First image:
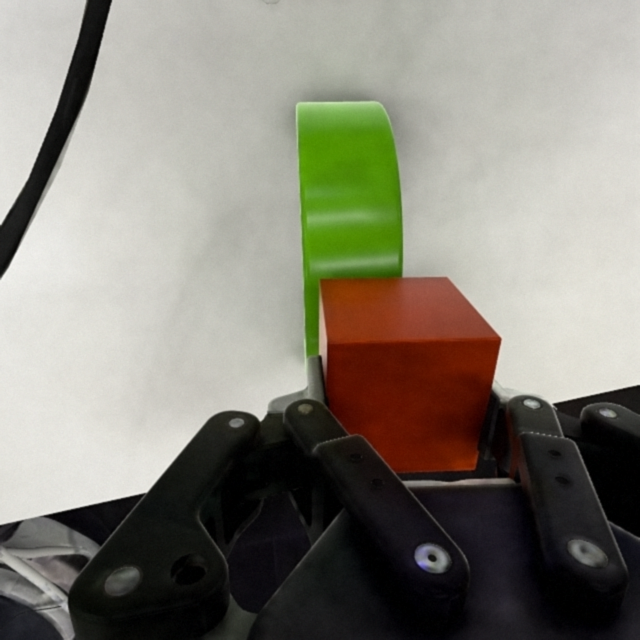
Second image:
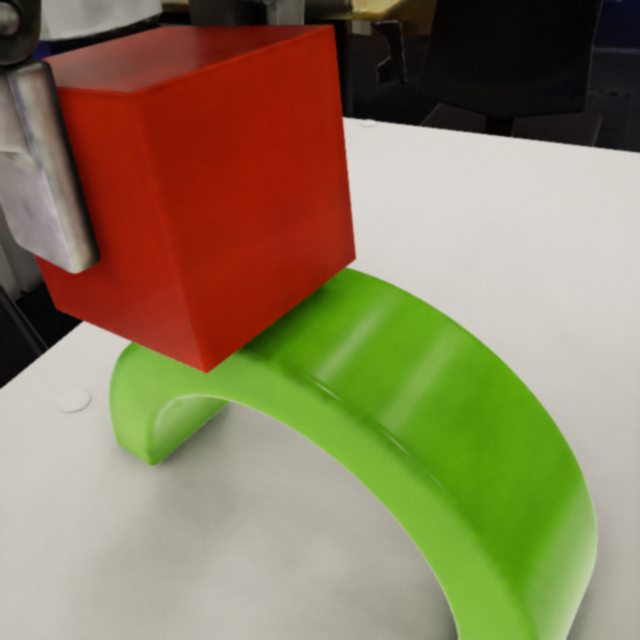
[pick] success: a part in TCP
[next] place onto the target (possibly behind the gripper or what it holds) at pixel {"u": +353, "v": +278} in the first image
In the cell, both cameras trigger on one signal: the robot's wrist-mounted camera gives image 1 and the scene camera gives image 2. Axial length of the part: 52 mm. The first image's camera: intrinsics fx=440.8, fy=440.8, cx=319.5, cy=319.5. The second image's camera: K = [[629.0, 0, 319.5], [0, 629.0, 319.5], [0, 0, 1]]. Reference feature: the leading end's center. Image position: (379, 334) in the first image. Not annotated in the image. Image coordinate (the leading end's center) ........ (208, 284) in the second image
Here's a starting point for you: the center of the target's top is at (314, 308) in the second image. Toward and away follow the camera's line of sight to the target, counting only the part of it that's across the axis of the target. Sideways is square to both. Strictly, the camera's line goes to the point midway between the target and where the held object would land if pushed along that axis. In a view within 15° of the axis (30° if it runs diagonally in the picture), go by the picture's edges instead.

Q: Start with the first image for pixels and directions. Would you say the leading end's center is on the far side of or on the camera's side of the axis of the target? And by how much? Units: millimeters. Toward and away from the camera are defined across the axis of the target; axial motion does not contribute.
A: Far side, 25 mm

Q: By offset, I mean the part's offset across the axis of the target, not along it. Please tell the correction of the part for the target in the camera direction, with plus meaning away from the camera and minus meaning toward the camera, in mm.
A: -25 mm

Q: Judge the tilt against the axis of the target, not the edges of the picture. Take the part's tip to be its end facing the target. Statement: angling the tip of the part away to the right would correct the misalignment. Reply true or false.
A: false

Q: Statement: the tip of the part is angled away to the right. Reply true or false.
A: true

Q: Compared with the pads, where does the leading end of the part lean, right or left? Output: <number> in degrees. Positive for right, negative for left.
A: 0

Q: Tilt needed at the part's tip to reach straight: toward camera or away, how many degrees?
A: Away, 5°

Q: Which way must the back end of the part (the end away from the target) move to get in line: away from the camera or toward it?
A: Toward it

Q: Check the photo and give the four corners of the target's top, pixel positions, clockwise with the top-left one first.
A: (302, 250), (404, 246), (402, 305), (305, 309)

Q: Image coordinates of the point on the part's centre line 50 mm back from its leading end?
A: (406, 408)

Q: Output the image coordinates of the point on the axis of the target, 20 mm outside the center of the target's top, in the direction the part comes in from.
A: (360, 292)

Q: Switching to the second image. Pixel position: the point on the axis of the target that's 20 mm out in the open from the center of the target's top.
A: (310, 232)

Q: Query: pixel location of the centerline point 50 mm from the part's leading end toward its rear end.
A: (155, 58)

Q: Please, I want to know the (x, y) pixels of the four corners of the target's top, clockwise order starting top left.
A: (216, 336), (321, 255), (404, 283), (305, 377)

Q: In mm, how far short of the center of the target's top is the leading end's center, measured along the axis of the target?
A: 4 mm

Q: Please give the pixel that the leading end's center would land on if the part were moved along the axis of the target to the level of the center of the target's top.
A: (211, 299)

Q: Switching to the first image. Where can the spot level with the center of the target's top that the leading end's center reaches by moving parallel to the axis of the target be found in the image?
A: (377, 330)
